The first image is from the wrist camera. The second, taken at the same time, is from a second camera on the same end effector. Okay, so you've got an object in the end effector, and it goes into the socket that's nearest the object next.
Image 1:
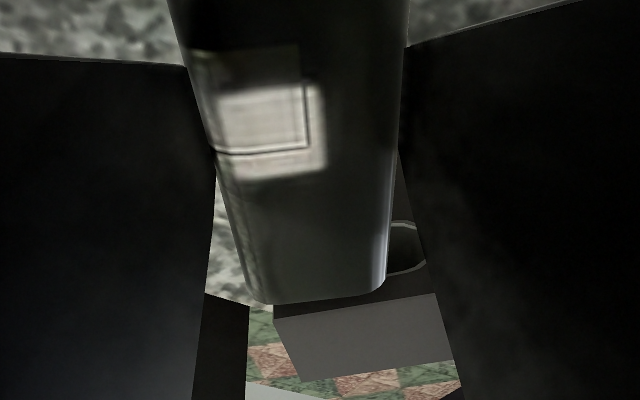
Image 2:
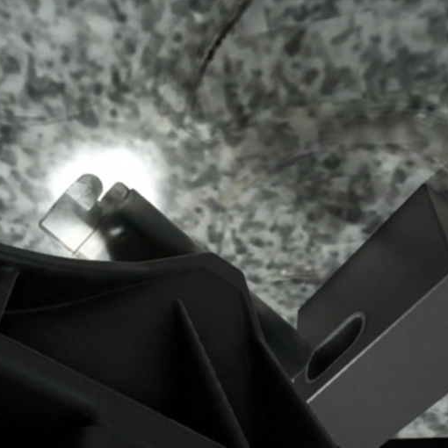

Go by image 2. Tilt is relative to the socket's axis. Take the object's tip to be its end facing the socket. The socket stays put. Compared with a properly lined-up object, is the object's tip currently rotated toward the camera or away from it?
The tip is rotated 5° away from the camera.
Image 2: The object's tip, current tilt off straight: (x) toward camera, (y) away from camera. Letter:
y
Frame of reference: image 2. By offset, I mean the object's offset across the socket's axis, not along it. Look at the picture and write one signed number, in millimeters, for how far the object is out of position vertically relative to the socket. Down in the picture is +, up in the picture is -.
+14.3 mm
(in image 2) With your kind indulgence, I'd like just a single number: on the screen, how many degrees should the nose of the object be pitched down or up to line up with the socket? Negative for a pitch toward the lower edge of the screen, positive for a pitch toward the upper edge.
+6°
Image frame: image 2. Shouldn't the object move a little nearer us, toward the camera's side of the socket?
No
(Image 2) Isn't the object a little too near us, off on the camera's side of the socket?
Yes
